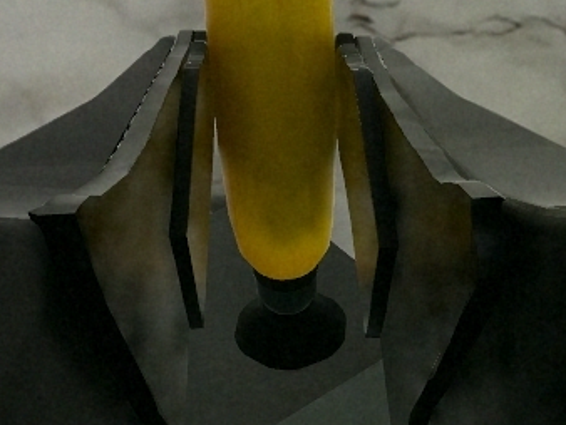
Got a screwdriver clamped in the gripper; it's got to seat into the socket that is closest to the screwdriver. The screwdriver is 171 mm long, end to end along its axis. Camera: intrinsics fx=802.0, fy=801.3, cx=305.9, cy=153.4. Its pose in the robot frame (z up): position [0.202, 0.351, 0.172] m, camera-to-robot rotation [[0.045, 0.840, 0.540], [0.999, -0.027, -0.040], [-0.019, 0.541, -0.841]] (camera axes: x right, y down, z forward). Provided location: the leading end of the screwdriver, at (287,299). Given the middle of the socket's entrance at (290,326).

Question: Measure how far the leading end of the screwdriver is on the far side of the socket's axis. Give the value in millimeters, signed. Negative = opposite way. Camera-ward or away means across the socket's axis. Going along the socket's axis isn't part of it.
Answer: -3.2

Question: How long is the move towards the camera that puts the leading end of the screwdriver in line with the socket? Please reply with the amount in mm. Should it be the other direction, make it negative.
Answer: -3.2
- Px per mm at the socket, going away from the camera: 3.4
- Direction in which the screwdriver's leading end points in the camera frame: [0.03, 0.79, 0.61]

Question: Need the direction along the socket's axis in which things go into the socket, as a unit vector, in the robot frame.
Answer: [1.00, 0.00, 0.00]

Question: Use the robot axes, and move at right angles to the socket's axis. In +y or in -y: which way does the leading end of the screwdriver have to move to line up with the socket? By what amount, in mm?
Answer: 0.1 mm -y

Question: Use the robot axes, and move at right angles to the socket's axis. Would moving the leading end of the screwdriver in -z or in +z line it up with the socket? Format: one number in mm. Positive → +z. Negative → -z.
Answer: -3.2
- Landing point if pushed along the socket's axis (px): (290,337)

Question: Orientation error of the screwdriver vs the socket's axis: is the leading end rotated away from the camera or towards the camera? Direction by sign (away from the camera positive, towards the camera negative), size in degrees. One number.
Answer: 5.2

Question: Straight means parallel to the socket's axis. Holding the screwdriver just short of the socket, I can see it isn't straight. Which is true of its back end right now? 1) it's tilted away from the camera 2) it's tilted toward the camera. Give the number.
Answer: 2
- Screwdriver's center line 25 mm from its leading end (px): (281,205)

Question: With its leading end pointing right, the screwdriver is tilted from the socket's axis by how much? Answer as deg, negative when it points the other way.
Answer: -0.6

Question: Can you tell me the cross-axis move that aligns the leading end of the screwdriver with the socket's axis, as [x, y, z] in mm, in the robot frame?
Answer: [0.0, -0.1, -3.2]
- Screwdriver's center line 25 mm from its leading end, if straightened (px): (279,197)

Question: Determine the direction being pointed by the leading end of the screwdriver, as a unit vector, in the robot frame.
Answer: [1.00, -0.02, -0.09]
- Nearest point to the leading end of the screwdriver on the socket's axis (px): (287,288)
